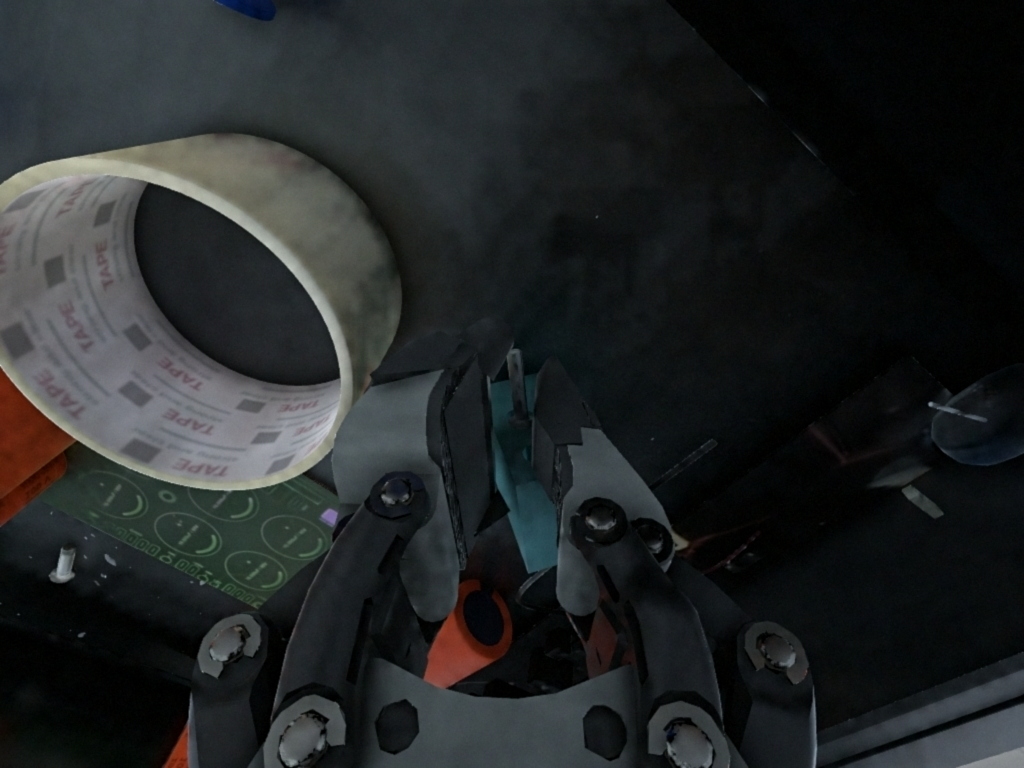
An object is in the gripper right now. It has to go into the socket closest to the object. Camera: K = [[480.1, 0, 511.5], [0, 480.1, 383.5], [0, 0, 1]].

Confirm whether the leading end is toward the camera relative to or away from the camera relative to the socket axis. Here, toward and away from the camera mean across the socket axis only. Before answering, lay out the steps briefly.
Leading end at (522, 424), socket at (539, 453)
Gap along the axis ≈ 6.9 mm
Pushed straight in, it lands at (524, 444)
Its miss has a component of 10.8 px away from the camera
Scale that way ≈ 2.29 px/mm
Offset = 10.8 / 2.29 = 4.7 mm
Answer: away

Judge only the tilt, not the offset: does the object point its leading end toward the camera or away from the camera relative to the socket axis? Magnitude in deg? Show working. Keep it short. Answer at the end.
If it were straight, the object would be seen about 54° from end-on
It's seen about 71° from end-on
Its back end leans 71 - 54 = 17° away from the camera, so its leading end points toward the camera
Answer: 17° toward

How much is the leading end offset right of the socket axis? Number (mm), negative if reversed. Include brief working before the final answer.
Leading end at (522, 424), socket at (539, 453)
Gap along the axis ≈ 6.9 mm
Pushed straight in, it lands at (524, 444)
Its miss has a component of 13.0 px left
Scale that way ≈ 3.58 px/mm
Offset = 13.0 / 3.58 = 3.6 mm
Answer: -3.6

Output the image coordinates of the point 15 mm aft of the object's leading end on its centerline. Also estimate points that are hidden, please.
(516, 372)

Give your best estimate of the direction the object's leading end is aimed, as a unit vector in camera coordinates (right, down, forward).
[0.11, 0.96, 0.24]

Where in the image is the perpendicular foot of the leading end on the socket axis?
(536, 433)

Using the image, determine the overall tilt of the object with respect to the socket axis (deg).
17

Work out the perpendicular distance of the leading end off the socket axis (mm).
6.0
